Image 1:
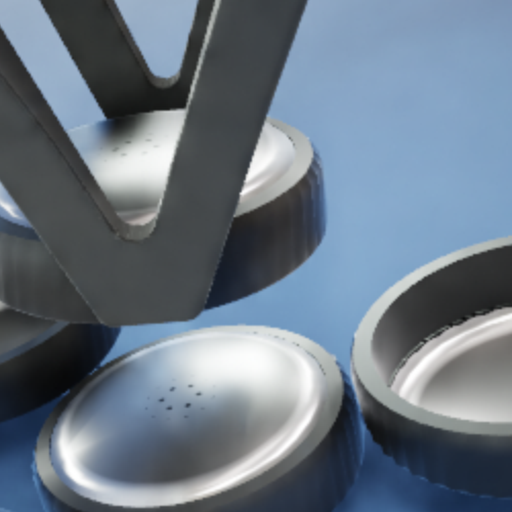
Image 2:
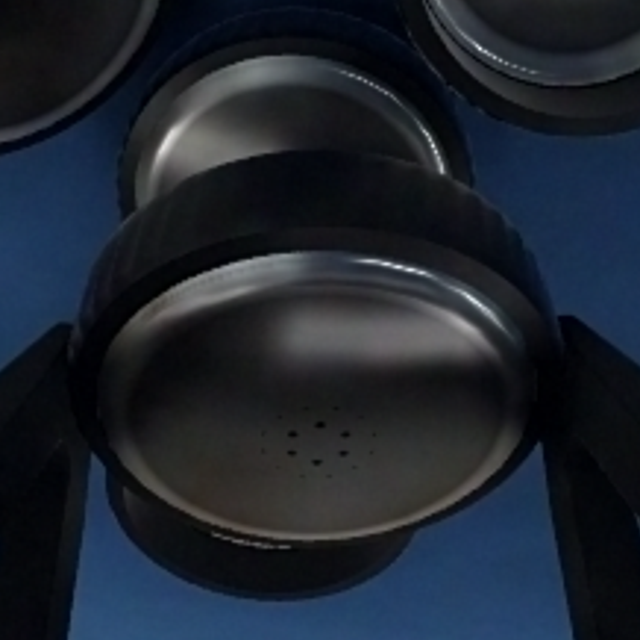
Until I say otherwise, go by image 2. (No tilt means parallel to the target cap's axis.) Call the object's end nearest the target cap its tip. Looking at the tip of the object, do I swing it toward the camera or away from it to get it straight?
Away
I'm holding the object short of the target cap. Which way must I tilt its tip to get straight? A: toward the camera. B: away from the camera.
B
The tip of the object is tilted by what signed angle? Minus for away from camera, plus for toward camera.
+7°
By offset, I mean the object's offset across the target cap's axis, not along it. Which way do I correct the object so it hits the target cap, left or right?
left
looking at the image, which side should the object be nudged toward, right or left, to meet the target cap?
left
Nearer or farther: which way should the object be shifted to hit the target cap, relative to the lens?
Nearer
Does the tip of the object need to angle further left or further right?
Further right
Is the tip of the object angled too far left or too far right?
Too far left
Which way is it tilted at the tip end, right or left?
left
